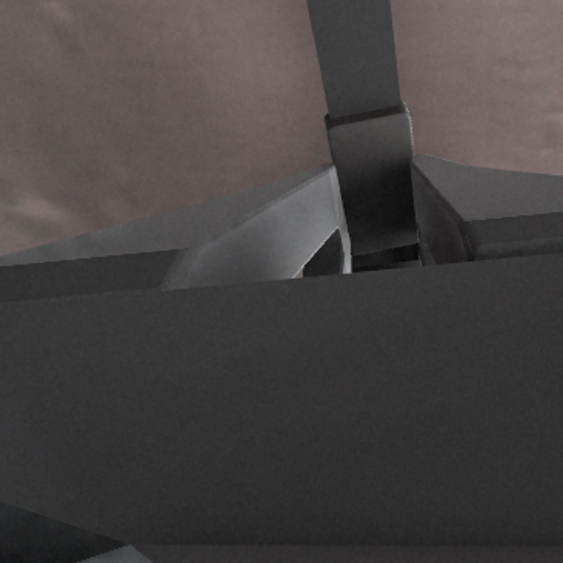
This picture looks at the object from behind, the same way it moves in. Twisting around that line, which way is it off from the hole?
Counterclockwise.
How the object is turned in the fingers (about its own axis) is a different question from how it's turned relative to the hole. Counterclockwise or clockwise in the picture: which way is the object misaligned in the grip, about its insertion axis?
counterclockwise
